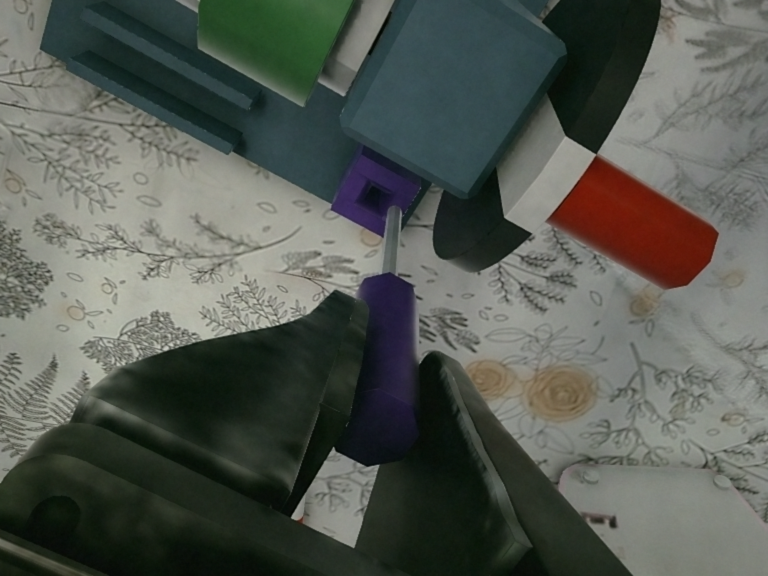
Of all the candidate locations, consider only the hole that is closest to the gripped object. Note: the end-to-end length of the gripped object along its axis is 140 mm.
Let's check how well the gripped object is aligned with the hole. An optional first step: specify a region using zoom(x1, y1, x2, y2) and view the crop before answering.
zoom(320, 120, 470, 270)
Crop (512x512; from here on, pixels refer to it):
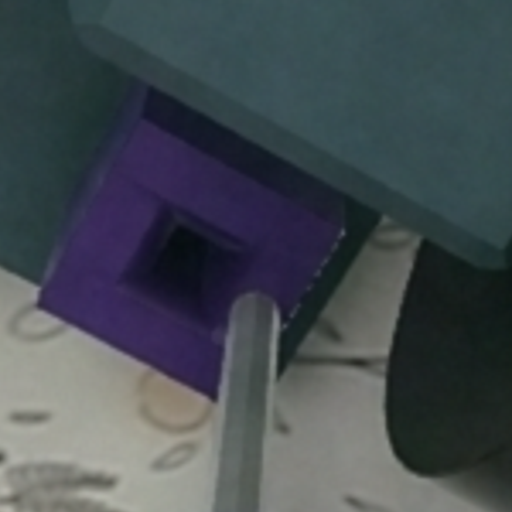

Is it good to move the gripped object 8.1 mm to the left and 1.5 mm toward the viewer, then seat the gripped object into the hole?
Not yet. Swing the gripped object's back end 7° away from the viewer, pivoting on its leading end. Then make that move, and slide it straight in.
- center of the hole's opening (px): (187, 269)
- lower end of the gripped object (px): (255, 309)
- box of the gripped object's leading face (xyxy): [233, 288, 276, 330]
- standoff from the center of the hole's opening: 5.0 mm
